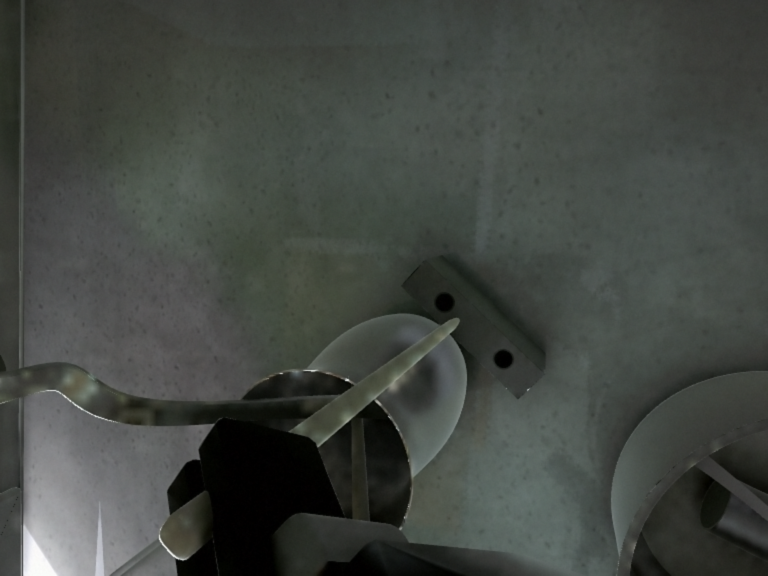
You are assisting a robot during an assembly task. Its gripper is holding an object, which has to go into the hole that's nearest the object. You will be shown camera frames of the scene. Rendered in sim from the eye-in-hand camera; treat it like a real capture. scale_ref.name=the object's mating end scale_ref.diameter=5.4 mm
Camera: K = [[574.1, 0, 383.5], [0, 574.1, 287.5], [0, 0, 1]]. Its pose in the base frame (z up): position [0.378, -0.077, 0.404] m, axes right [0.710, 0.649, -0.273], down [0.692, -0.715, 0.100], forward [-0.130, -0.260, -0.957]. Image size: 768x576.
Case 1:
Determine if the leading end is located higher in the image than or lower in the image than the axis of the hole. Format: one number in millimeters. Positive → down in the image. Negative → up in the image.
+7.8

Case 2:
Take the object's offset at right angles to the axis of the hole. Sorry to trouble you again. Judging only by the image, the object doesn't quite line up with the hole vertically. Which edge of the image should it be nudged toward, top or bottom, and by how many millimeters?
Top, 7.8 mm

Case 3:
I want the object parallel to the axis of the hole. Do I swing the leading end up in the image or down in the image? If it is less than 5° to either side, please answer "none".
none

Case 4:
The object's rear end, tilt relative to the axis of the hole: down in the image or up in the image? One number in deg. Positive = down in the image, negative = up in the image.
-1

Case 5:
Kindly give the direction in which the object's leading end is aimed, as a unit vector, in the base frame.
[0.03, 0.01, -1.00]

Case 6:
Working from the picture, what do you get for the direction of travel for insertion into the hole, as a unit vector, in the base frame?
[0.00, 0.00, -1.00]

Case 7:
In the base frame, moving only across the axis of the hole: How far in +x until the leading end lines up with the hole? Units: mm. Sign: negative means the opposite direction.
-11.7

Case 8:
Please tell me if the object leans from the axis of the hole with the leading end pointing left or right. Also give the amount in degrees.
Right, 2°

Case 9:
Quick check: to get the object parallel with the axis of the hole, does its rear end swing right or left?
Right
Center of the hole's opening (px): (444, 302)
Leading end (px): (457, 320)
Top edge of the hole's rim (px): (444, 293)
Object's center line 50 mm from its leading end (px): (437, 336)
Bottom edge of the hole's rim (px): (444, 311)
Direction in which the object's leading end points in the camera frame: [0.30, -0.09, 0.95]

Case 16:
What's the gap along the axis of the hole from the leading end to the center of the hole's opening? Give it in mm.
Unclear when looking along the axis: probably 0 to 31 mm. A look from the side would help.
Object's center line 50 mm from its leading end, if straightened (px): (440, 337)
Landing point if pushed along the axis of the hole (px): (460, 317)
